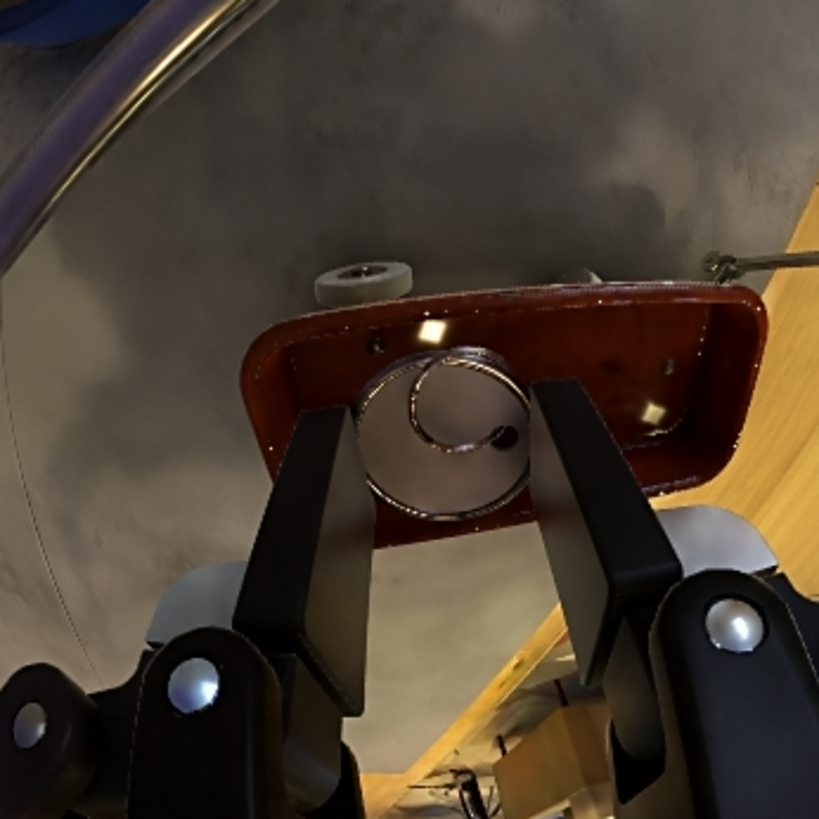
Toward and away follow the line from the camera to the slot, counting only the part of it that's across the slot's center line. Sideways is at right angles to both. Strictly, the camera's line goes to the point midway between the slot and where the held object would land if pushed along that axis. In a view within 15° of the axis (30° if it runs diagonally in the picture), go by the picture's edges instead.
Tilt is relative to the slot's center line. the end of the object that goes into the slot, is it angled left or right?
right
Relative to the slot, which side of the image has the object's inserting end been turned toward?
Right
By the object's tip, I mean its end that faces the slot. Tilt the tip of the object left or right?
Left
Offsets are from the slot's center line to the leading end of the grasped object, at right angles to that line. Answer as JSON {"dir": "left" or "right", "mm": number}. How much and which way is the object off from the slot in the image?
{"dir": "left", "mm": 15}
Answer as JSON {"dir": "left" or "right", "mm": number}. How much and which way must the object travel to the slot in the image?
{"dir": "right", "mm": 15}
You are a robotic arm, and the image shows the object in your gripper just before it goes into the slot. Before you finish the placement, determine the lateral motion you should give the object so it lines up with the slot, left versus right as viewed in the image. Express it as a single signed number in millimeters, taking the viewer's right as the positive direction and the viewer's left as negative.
+15 mm
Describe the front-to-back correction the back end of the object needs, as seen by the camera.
Leaning away from the camera
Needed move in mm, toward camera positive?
-10 mm
